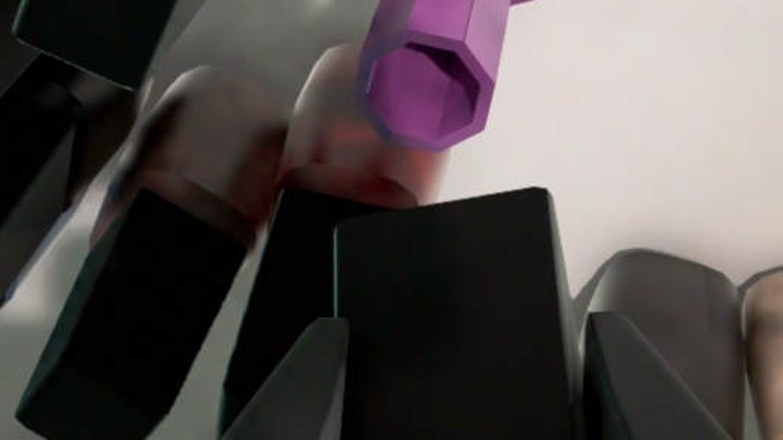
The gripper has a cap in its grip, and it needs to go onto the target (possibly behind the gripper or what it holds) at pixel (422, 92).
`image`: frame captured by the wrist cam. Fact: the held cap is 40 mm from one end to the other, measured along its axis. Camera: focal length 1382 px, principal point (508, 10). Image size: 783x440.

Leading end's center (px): (459, 289)
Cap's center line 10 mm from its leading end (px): (464, 365)
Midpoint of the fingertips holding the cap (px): (469, 372)
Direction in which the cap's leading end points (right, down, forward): [-0.07, -0.46, 0.89]
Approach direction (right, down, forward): [0.09, -0.48, 0.87]
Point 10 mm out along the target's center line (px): (407, 148)
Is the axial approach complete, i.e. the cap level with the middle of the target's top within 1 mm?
No
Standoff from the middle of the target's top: 22.3 mm
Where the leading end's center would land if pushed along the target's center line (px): (485, 148)
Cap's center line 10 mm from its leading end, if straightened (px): (445, 367)
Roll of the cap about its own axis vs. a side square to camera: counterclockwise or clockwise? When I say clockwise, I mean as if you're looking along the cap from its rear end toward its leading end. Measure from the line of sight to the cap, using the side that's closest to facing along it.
Counterclockwise
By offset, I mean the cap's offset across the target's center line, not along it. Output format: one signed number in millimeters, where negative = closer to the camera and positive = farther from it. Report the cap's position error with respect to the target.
5.2
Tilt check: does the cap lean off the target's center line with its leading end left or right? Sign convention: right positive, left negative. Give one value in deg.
-9
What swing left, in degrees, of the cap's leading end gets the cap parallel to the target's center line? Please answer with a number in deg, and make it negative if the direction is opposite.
-9
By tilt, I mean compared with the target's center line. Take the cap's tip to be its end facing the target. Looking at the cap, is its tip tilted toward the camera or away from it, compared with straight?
away
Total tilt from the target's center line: 9 degrees
